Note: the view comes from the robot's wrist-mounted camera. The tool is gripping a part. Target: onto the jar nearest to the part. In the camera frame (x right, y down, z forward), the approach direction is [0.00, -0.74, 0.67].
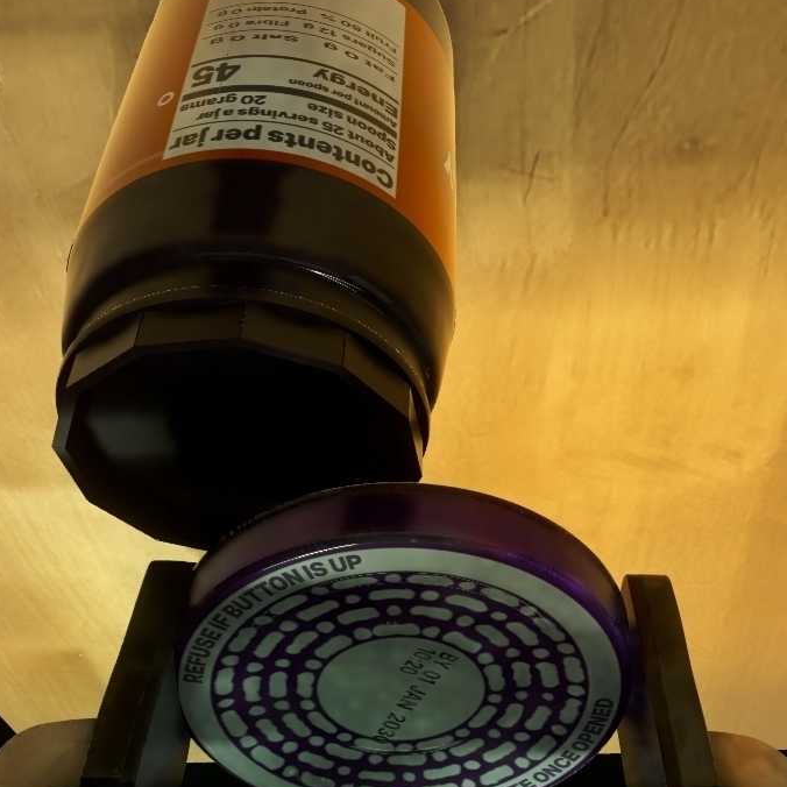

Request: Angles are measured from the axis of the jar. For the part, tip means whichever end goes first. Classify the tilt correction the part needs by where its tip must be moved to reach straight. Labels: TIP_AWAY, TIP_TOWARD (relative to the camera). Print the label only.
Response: TIP_TOWARD
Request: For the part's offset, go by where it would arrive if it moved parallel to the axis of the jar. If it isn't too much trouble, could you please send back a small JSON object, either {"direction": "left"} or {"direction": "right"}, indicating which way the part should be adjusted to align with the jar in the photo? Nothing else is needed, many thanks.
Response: {"direction": "left"}
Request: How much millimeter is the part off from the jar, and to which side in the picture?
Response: 27.7 mm to the right
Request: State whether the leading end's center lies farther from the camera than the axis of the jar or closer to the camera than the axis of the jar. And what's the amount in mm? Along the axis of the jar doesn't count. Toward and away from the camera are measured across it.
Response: 2.4 mm farther
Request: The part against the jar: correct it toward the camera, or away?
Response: toward the camera
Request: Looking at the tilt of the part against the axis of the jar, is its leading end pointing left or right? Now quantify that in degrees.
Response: 1° right
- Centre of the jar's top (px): [240, 462]
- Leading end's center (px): [402, 644]
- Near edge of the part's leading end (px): [432, 480]
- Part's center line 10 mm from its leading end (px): [400, 702]
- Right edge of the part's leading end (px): [621, 662]
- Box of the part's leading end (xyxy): [175, 479, 627, 771]
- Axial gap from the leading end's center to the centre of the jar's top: 28.9 mm
